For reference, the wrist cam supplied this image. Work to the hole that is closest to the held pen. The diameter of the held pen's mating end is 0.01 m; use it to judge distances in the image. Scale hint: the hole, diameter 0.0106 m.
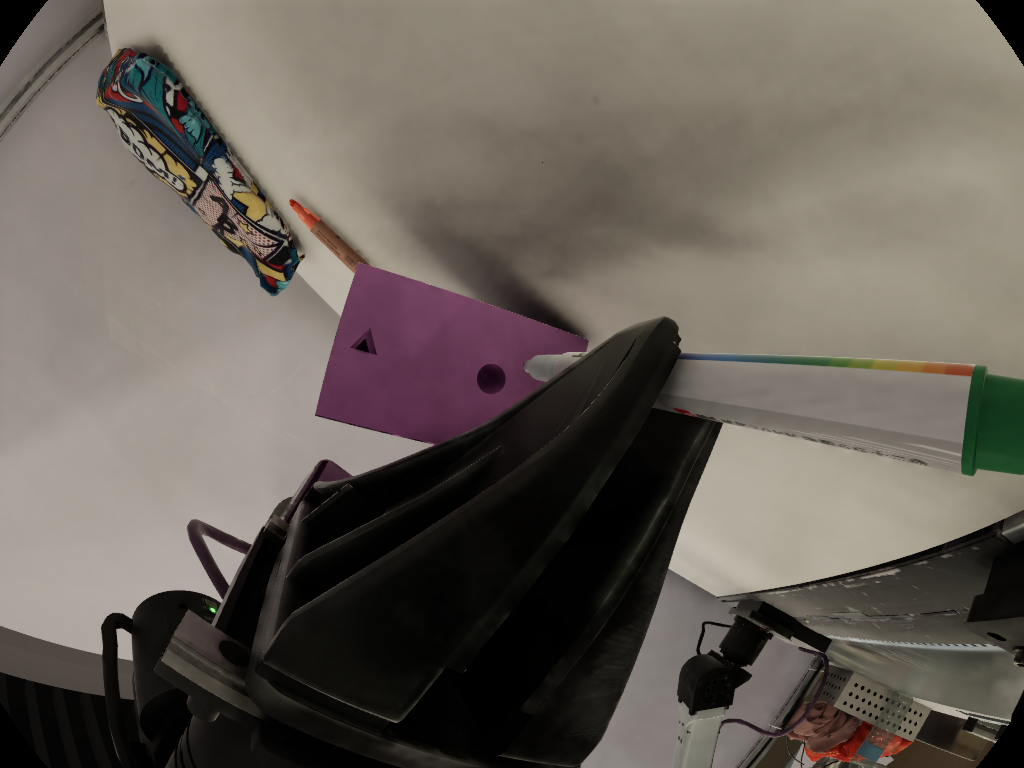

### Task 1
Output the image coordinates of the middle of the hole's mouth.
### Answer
(491, 379)
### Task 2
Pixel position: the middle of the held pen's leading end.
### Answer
(525, 366)
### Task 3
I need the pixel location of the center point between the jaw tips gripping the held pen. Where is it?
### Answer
(645, 364)
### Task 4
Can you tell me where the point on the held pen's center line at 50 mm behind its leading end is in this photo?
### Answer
(602, 374)
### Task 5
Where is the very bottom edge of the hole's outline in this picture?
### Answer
(491, 394)
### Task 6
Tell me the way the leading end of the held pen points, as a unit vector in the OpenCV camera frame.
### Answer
[-0.33, -0.08, 0.94]
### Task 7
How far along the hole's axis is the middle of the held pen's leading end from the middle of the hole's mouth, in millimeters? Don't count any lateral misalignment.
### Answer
7.2 mm
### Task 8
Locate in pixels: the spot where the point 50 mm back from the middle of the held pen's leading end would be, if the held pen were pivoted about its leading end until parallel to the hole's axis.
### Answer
(613, 361)
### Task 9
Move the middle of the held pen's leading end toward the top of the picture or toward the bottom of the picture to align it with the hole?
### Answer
down
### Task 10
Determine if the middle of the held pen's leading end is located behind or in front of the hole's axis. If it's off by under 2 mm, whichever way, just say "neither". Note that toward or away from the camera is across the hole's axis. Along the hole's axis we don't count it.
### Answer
behind
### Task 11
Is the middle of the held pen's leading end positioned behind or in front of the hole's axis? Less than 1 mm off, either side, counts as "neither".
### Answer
behind
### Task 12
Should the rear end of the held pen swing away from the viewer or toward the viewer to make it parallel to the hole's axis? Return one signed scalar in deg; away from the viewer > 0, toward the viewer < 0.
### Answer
4
